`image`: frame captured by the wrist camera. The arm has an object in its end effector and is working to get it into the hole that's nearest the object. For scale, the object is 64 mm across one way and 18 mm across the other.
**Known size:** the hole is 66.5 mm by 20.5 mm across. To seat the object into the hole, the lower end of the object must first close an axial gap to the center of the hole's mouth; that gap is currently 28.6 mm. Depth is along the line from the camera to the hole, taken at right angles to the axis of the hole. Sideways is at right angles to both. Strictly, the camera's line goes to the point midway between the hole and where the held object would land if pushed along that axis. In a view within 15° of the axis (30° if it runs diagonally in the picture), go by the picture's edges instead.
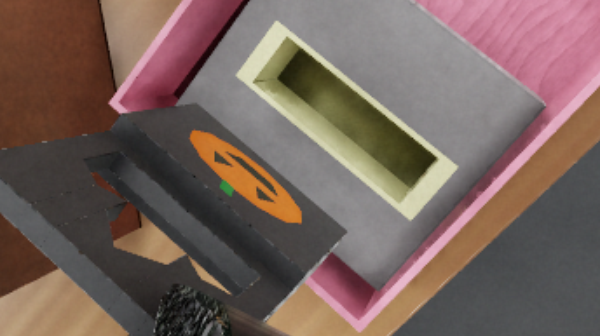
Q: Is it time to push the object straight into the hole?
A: Not yet. Shift the object 6.0 mm toward the top of the picture and 29.5 mm toward the viewer. Then push it straight in.

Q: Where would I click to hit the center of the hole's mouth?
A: (342, 119)

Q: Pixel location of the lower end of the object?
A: (254, 186)

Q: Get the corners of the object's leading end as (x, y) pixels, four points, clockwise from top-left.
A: (196, 102), (348, 231), (313, 273), (165, 144)

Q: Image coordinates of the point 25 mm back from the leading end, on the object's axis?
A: (227, 199)

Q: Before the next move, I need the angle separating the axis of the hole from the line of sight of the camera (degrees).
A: 12 degrees

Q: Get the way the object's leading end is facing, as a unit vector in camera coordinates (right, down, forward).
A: [0.34, -0.12, 0.93]

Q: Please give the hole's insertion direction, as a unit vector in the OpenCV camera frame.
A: [0.33, -0.14, 0.93]

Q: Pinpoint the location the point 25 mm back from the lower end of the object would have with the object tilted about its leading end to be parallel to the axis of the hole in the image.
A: (228, 201)

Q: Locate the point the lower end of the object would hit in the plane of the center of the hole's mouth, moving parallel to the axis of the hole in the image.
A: (278, 172)
